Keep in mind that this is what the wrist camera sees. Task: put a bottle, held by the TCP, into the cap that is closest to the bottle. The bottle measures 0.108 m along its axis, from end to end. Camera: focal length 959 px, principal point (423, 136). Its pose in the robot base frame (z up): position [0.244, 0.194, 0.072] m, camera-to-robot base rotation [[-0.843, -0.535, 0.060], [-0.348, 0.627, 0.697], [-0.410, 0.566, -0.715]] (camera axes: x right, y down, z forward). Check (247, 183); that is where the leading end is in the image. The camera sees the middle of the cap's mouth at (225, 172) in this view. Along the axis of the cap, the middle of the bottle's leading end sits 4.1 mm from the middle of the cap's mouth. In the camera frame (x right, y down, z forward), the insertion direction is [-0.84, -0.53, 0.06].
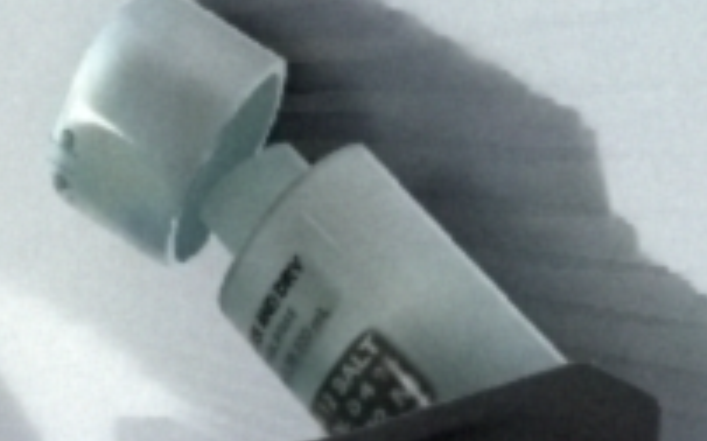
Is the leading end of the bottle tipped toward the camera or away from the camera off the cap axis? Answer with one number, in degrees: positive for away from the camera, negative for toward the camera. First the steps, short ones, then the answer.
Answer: If it were straight, the bottle would be seen about 80° from end-on
It's seen about 68° from end-on
Its rear end leans 80 - 68 = 12° toward the camera, so its leading end points away from the camera
Answer: 12
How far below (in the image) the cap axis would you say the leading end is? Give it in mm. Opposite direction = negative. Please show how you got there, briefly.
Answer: Leading end at (247, 183), cap at (225, 172)
Gap along the axis ≈ 4.1 mm
Pushed straight in, it lands at (226, 170)
Its miss has a component of 2.4 px up in the image
Scale that way ≈ 6.36 px/mm
Offset = 2.4 / 6.36 = 0.4 mm
Answer: -0.4
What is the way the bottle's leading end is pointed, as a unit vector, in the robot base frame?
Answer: [0.95, 0.02, -0.32]
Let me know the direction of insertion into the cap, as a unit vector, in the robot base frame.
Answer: [1.00, 0.00, 0.00]
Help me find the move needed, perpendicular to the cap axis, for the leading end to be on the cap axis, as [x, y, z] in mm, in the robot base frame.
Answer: [0.0, 0.3, 0.2]
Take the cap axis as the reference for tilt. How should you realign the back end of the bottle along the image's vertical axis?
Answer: Tilt it up
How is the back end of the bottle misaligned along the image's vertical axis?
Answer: Tilted down
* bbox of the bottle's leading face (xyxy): [200, 142, 292, 224]
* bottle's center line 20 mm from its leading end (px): (328, 274)
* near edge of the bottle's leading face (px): (230, 168)
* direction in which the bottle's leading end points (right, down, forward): [-0.67, -0.68, 0.30]
